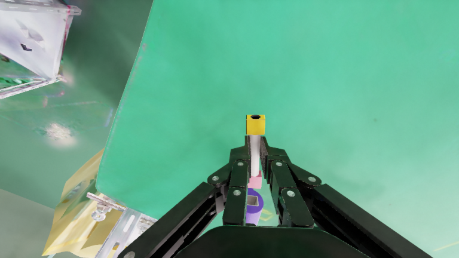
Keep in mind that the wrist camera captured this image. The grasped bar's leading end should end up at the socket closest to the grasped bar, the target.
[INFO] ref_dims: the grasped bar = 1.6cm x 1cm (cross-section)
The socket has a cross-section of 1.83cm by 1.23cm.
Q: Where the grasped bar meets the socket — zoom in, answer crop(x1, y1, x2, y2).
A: crop(200, 130, 300, 230)
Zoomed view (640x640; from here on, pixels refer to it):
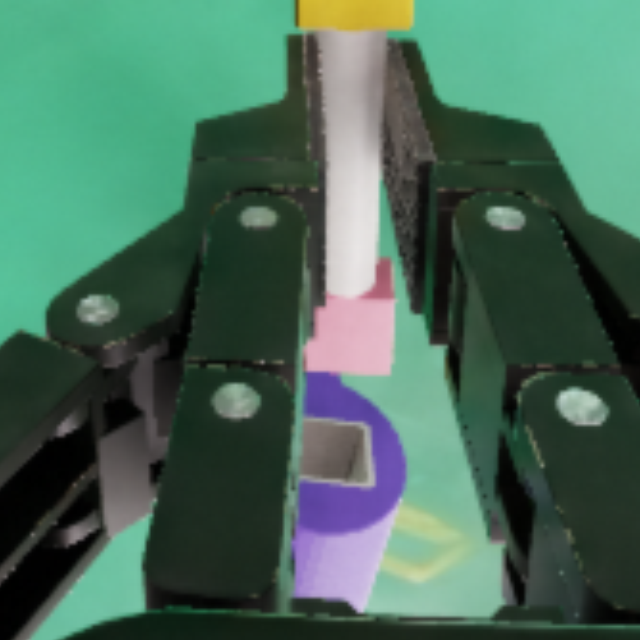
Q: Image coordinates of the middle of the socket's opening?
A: (317, 448)
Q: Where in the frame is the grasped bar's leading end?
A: (342, 352)
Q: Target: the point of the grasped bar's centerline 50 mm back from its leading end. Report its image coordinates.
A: (348, 116)
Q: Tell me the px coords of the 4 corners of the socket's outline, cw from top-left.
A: (269, 415), (363, 426), (368, 484), (269, 472)
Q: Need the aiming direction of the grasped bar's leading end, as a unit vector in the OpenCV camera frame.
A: [0.05, 0.87, 0.49]
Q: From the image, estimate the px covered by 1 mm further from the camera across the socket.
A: 4.5
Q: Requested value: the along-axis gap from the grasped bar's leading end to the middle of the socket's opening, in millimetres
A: 29.1 mm
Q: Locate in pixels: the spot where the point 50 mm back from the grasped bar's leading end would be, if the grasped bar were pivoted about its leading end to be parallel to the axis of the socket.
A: (400, 122)
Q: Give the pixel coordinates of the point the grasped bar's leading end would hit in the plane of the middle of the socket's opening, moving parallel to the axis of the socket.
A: (315, 458)
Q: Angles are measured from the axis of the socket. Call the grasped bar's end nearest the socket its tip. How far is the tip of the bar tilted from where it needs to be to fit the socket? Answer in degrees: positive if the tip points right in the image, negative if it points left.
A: +9°
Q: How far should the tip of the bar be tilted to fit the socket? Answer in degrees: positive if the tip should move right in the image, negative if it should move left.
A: -9°
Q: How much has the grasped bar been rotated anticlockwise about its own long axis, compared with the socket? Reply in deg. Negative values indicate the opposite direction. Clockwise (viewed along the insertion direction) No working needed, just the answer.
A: -3
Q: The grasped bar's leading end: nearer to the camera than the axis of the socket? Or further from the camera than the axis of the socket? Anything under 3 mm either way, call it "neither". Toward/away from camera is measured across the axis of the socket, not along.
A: neither
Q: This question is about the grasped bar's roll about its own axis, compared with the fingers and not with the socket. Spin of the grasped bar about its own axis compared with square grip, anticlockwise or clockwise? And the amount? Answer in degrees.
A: clockwise, 2 degrees
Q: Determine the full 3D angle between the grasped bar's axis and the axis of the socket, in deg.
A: 9 degrees
